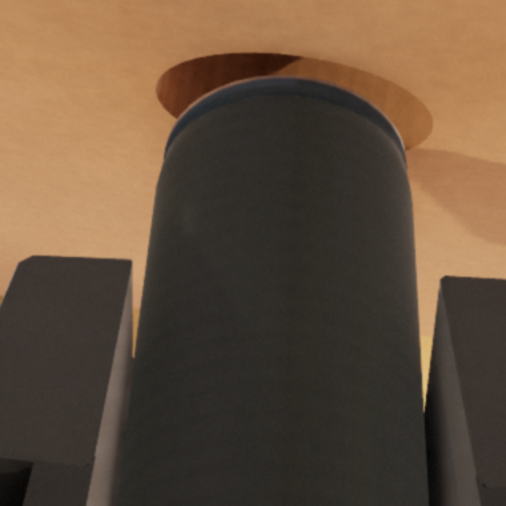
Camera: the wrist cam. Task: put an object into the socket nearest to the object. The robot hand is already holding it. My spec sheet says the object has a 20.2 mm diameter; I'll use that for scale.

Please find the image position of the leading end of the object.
(285, 160)

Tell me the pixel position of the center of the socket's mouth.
(293, 111)

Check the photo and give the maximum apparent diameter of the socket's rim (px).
280 px

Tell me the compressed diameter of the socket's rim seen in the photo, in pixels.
101 px

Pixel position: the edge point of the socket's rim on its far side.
(287, 156)

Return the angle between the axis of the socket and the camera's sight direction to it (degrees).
69 deg

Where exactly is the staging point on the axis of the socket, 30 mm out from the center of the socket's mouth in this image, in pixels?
(241, 479)

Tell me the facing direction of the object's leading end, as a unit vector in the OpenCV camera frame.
[0.03, -0.70, 0.72]

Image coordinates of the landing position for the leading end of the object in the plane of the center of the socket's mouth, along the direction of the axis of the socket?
(293, 102)

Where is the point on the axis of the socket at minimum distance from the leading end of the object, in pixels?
(285, 168)

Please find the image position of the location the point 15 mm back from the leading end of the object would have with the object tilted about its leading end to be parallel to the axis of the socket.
(259, 344)

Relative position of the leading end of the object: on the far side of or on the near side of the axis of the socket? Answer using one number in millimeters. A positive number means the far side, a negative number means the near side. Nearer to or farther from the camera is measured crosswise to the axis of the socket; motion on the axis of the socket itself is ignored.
-1.9

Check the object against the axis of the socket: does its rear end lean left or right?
Right

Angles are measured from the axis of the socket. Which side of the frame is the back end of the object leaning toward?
Right

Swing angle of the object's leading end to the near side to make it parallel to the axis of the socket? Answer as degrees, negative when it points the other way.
24
